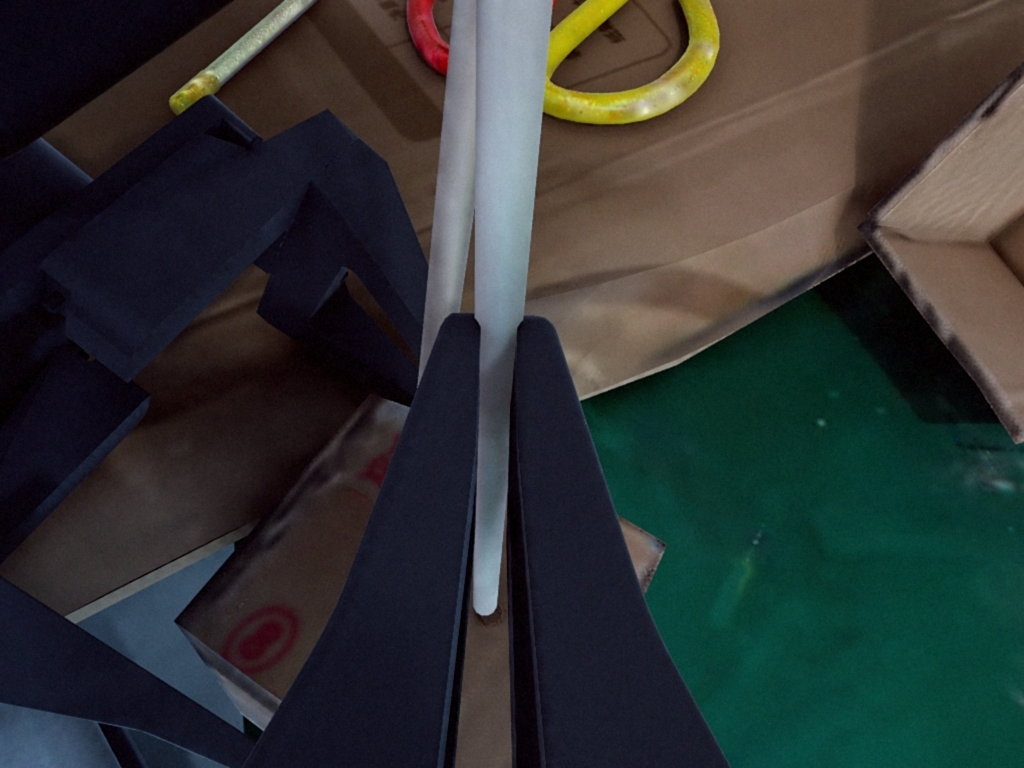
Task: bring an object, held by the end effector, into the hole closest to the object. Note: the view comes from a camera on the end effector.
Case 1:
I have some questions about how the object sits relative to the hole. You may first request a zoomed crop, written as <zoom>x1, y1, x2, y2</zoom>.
<zoom>420, 530, 540, 650</zoom>
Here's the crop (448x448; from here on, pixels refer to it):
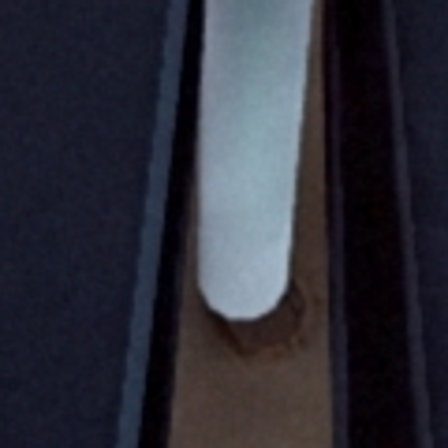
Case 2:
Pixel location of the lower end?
[242, 278]
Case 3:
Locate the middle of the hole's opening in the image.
[264, 307]
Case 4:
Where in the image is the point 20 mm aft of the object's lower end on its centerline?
[247, 172]
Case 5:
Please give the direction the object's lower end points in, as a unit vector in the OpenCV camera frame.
[-0.04, 0.49, 0.87]
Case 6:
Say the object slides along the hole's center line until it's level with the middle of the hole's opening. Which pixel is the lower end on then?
[236, 307]
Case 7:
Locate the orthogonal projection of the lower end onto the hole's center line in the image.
[271, 278]
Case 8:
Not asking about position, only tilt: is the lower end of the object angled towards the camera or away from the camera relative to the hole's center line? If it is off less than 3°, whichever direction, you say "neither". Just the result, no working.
Away
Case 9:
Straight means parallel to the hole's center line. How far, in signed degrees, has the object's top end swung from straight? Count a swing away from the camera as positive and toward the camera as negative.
-4°
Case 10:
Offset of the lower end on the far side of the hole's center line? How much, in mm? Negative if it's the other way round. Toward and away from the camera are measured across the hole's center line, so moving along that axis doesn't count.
-0.4
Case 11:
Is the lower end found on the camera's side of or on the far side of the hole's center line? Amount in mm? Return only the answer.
0.4 mm to the camera's side
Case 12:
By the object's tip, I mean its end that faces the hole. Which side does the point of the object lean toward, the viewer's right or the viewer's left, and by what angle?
The viewer's right, 2°
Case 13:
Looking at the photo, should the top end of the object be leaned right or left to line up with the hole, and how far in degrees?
Right, 2°
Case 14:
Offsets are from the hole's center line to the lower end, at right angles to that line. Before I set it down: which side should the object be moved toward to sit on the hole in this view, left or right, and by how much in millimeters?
Right, 1.5 millimeters
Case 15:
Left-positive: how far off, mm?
1.5 mm
